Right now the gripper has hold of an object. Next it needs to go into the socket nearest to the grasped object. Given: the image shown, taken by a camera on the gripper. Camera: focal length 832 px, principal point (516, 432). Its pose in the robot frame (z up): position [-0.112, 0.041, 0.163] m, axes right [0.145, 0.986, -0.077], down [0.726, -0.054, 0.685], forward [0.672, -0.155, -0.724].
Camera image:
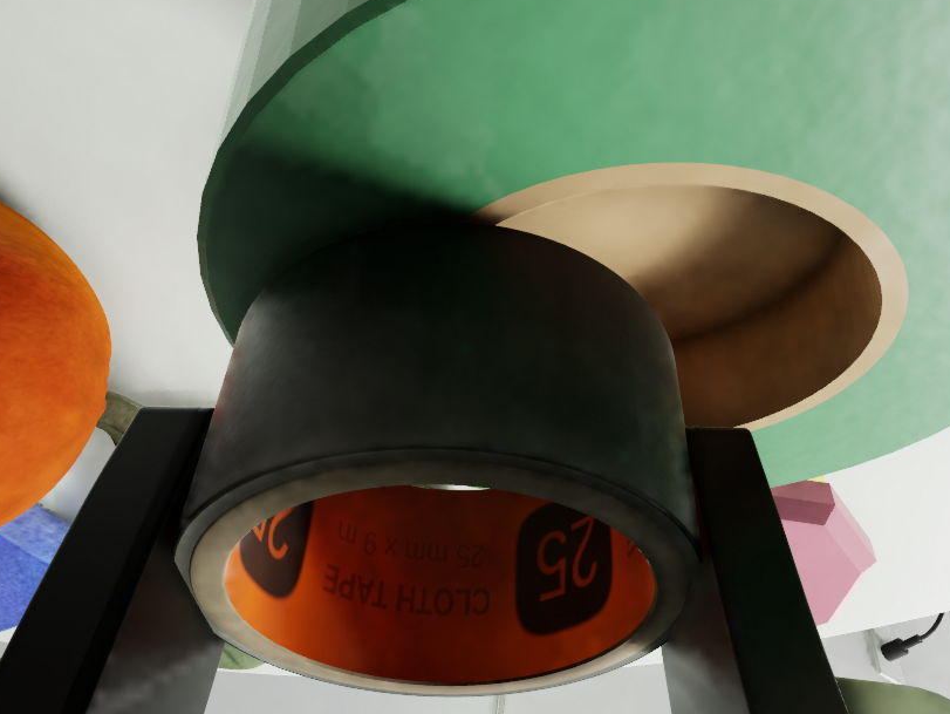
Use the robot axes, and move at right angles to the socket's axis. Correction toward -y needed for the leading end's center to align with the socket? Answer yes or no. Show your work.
Move to the right ≈ 19.7 mm, along [0.12, 0.99, -0.04]
Move away from the viewer ≈ -3.3 mm, along [0.93, -0.13, -0.33]
y: 19.7 × 0.99 + -3.3 × -0.13 = 19.9 mm
Answer: No
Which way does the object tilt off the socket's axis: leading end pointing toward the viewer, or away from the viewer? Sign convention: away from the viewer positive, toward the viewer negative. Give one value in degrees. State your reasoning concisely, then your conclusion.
If it were straight, the object would be seen about 60° from end-on
It's seen about 49° from end-on
Its back end leans 60 - 49 = 11° toward the viewer, so its leading end points away from the viewer
Answer: 11
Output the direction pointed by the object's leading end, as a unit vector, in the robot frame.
[-0.15, -0.06, -0.99]
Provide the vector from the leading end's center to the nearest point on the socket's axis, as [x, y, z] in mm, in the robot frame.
[-0.6, 20.0, 0.2]
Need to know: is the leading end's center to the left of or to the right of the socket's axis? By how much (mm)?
Left, 19.7 mm
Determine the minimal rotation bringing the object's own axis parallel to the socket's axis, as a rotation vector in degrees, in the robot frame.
[3, 11, -1]
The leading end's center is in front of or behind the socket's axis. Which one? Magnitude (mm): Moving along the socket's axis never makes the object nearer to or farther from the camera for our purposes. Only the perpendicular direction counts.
Behind, 3.3 mm
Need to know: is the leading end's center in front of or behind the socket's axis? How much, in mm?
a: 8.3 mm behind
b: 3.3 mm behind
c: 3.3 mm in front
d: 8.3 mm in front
b
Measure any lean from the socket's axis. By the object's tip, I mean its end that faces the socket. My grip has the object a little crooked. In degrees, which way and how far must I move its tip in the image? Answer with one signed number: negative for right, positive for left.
-2°
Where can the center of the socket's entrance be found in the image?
(641, 342)
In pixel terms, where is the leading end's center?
(457, 391)
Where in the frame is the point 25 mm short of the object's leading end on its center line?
(446, 600)
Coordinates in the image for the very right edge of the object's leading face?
(673, 387)
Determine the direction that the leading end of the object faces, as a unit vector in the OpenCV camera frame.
[0.00, -0.78, 0.62]
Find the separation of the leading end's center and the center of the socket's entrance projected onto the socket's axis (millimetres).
4.3 mm
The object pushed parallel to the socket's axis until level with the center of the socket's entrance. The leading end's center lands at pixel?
(459, 358)
